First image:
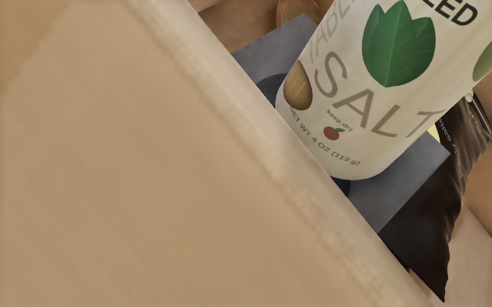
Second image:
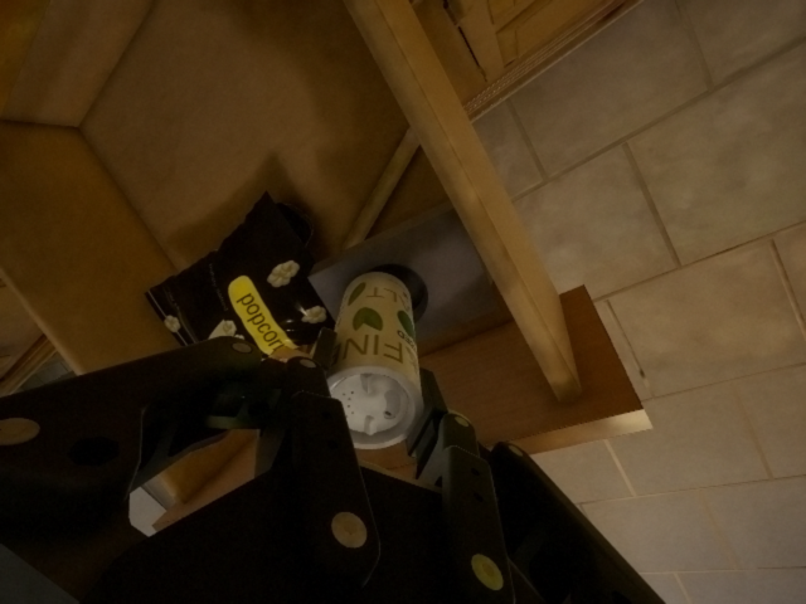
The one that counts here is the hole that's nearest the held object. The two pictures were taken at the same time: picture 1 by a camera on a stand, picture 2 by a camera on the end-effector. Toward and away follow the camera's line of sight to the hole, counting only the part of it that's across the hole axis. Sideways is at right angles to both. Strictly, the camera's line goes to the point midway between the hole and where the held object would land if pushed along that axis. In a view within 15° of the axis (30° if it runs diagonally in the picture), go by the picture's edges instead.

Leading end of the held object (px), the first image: [333, 125]
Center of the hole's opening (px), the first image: [311, 132]
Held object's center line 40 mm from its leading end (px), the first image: [407, 35]
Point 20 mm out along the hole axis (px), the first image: [342, 93]
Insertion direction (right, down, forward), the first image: [-0.32, 0.50, 0.80]
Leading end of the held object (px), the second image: [377, 301]
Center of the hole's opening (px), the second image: [391, 299]
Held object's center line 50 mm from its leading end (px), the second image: [373, 348]
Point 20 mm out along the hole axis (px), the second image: [391, 314]
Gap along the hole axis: 1.0 mm
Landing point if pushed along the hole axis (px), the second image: [377, 301]
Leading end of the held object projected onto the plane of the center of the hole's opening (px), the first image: [332, 126]
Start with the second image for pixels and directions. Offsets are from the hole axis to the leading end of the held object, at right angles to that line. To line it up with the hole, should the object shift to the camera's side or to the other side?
the camera's side
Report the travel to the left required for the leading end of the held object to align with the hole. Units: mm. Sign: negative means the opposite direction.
-8.2
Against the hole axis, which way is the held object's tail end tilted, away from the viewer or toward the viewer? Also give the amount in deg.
Away, 1°
